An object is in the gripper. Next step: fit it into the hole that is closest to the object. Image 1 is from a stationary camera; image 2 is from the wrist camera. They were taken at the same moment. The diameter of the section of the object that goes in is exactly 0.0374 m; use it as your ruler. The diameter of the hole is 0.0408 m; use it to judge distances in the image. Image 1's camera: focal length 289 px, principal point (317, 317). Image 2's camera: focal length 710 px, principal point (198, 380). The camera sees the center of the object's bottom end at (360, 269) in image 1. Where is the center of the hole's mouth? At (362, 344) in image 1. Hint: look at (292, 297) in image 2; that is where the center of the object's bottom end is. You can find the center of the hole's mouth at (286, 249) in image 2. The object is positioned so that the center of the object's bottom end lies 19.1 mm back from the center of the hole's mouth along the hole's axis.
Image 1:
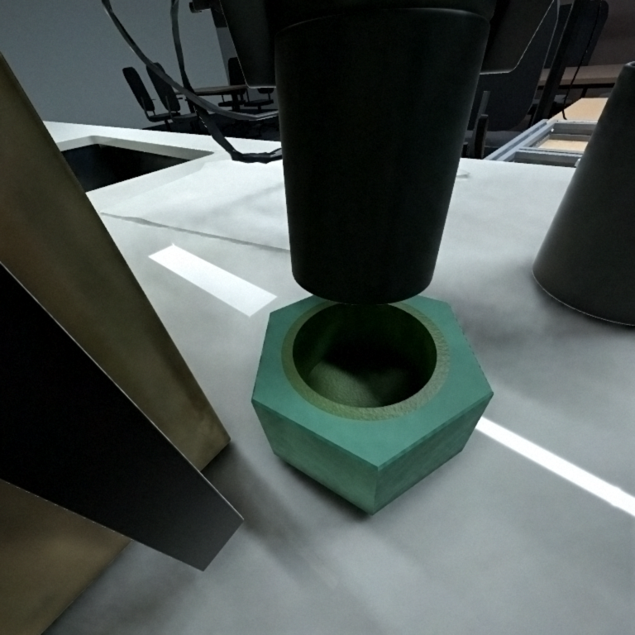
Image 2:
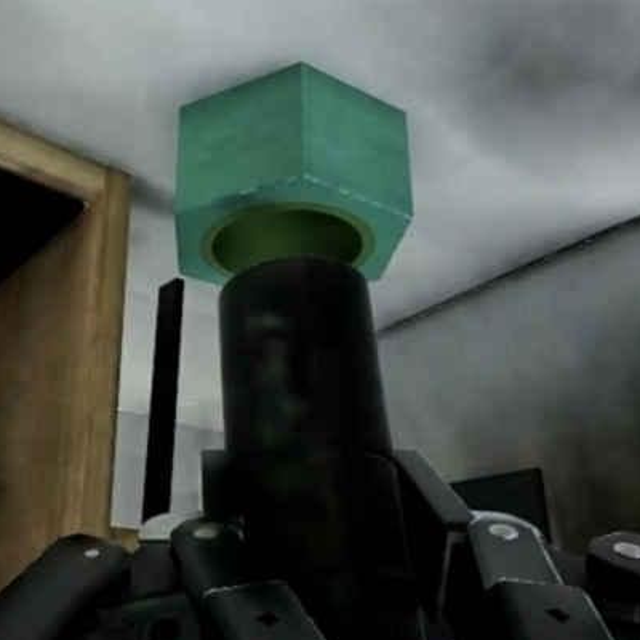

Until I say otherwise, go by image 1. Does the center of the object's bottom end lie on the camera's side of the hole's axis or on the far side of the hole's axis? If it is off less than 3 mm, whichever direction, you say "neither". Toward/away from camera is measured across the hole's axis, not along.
far side
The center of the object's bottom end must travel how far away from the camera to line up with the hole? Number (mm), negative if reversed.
-10.5
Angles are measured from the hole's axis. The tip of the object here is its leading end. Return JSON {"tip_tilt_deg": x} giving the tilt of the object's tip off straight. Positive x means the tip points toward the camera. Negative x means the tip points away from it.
{"tip_tilt_deg": 6}
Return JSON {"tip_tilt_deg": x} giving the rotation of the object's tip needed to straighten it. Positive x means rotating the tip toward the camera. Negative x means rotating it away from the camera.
{"tip_tilt_deg": -6}
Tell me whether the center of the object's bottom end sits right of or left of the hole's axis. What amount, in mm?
0.9 mm left
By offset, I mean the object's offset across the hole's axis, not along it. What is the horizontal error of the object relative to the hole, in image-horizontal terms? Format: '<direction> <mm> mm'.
left 0.9 mm
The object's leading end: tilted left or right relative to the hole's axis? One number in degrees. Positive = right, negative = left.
-3
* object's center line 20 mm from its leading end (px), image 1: (365, 191)
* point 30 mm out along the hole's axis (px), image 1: (364, 253)
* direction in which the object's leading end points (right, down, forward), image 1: [0.03, 0.81, 0.58]
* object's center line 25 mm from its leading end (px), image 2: (301, 388)
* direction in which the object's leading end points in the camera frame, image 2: [-0.03, -0.91, 0.41]
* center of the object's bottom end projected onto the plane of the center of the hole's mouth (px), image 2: (291, 229)
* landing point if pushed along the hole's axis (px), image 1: (359, 320)
